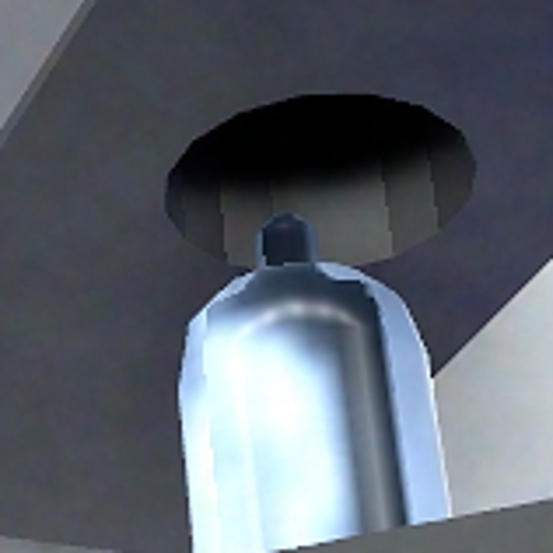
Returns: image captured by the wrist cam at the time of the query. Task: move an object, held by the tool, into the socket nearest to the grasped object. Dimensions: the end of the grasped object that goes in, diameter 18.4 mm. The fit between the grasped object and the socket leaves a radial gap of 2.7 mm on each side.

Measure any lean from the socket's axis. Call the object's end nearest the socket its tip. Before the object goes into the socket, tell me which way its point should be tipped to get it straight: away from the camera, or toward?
Away
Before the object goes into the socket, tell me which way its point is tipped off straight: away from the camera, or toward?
Toward
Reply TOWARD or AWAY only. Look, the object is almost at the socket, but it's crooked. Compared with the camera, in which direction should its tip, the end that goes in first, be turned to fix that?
AWAY
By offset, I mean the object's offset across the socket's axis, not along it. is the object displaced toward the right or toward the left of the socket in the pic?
toward the left
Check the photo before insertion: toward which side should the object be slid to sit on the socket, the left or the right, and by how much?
The right, 3 mm
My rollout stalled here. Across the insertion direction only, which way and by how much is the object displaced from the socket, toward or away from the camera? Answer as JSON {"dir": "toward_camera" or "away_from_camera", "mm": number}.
{"dir": "toward_camera", "mm": 2}
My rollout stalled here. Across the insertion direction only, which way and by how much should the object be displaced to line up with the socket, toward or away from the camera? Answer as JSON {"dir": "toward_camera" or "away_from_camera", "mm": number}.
{"dir": "away_from_camera", "mm": 2}
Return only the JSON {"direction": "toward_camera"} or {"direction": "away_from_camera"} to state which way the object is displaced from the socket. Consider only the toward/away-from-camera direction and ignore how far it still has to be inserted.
{"direction": "toward_camera"}
